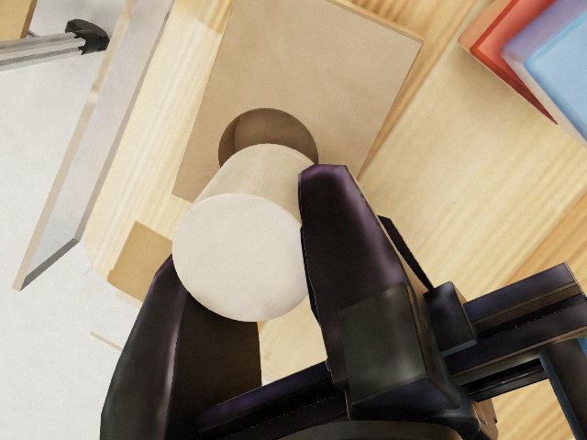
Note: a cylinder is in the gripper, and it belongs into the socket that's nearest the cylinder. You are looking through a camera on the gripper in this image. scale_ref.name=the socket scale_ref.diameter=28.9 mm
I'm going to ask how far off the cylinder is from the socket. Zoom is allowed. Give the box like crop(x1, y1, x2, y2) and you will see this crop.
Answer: crop(150, 30, 390, 270)
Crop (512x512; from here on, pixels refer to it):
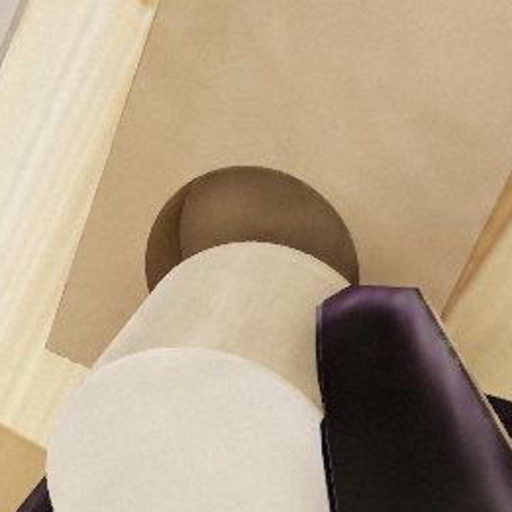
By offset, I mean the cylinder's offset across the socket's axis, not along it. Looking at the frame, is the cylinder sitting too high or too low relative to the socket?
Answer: Too low
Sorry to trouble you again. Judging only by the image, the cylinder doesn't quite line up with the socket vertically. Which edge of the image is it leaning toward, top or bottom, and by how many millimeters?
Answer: Bottom, 2 mm
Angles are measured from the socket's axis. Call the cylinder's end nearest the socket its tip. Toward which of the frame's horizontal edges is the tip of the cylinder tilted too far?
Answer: Toward the top edge
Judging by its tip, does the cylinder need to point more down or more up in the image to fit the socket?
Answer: down
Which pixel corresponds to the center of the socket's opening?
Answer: (250, 274)
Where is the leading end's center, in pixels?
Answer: (260, 361)
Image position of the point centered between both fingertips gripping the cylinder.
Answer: (248, 430)
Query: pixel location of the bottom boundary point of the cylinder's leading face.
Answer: (263, 471)
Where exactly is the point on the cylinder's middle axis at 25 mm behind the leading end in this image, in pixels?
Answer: (209, 467)
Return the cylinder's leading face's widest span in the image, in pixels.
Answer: 253 px
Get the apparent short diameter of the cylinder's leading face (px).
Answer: 226 px
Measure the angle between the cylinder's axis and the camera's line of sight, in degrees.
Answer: 25.9°
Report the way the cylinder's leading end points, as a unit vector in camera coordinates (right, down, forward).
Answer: [0.15, -0.43, 0.89]
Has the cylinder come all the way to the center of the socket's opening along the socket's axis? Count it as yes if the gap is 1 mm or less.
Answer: no
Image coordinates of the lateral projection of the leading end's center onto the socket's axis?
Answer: (203, 339)
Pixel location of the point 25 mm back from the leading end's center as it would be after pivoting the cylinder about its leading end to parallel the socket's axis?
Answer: (206, 455)
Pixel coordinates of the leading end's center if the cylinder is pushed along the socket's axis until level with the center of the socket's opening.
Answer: (298, 292)
